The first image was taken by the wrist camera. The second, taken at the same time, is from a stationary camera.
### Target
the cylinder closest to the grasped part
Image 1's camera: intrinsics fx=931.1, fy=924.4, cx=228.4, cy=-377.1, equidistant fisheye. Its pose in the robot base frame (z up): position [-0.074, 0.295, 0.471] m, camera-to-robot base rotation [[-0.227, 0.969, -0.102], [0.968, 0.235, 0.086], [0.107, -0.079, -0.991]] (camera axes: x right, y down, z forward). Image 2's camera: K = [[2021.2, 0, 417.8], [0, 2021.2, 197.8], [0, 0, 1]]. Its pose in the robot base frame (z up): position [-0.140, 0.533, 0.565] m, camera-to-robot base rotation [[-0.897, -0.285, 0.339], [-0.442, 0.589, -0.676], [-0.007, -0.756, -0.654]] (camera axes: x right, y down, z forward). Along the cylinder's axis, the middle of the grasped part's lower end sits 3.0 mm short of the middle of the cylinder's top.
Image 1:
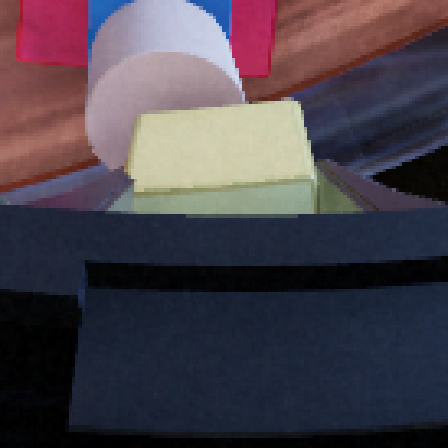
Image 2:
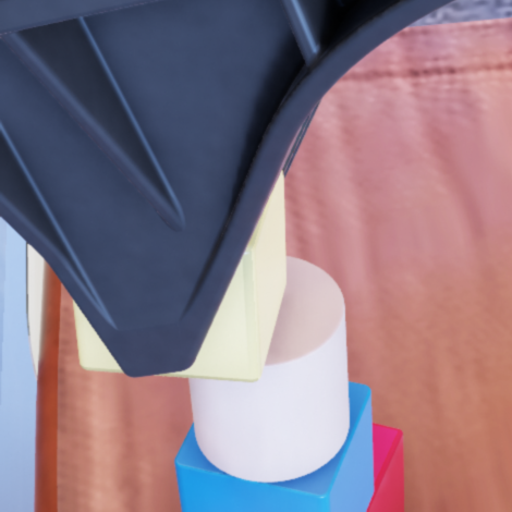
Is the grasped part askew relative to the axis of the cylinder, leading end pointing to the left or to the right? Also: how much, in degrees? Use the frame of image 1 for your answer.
Right, 6 degrees
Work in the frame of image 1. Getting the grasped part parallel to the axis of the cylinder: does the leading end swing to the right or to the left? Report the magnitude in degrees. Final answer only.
Left, 6 degrees
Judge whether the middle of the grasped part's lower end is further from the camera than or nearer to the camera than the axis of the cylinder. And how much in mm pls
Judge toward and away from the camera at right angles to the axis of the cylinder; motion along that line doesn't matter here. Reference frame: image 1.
Further, 11.8 mm
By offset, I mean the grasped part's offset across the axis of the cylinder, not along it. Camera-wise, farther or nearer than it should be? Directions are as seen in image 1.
Farther
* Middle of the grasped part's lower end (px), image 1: (226, 178)
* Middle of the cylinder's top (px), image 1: (167, 122)
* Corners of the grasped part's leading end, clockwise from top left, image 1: (131, 112), (299, 94), (316, 236), (158, 252)
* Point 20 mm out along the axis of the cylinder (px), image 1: (173, 176)
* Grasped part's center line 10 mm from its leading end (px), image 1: (226, 207)
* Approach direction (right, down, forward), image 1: [-0.11, 0.08, 0.99]
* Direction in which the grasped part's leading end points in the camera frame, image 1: [0.00, 0.07, 1.00]
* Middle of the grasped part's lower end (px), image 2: (186, 325)
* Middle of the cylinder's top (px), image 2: (263, 307)
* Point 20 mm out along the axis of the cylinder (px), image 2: (256, 222)
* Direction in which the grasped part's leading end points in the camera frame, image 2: [-0.01, 0.82, 0.57]
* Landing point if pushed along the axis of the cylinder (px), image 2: (187, 337)
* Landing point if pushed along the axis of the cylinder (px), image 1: (224, 170)
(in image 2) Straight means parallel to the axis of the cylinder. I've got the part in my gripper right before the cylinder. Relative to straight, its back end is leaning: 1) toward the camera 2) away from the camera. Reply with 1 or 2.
2
